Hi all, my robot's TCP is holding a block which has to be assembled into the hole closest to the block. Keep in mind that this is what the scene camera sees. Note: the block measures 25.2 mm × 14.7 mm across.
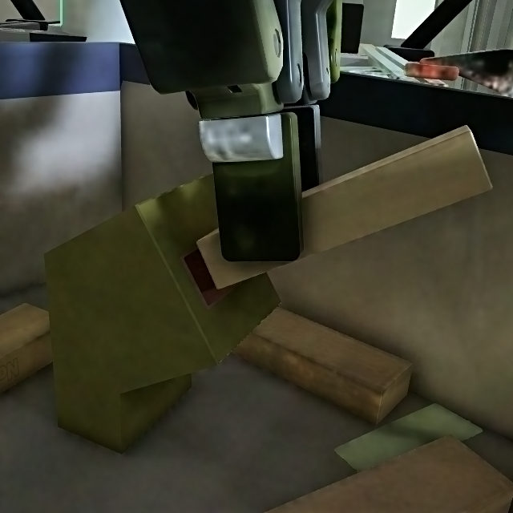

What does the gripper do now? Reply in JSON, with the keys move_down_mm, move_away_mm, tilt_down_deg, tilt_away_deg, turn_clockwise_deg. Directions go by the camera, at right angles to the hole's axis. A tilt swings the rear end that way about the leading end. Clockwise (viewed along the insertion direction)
{"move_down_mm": 2.8, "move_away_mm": 0.4, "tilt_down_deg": -1, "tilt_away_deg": -12, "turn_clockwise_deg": -1}
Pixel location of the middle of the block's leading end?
[221, 254]
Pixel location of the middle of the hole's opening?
[218, 266]
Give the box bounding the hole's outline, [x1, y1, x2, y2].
[183, 230, 249, 306]
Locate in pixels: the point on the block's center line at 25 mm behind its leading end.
[297, 225]
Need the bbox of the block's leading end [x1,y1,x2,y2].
[194, 223, 244, 290]
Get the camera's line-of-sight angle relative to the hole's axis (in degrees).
53.8
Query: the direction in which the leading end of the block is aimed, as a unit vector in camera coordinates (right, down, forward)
[-0.87, 0.33, 0.36]
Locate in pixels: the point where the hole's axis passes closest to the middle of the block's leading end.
[225, 263]
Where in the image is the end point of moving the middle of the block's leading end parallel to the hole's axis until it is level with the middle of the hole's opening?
[214, 257]
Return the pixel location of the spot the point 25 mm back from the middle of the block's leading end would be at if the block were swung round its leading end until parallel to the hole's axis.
[290, 225]
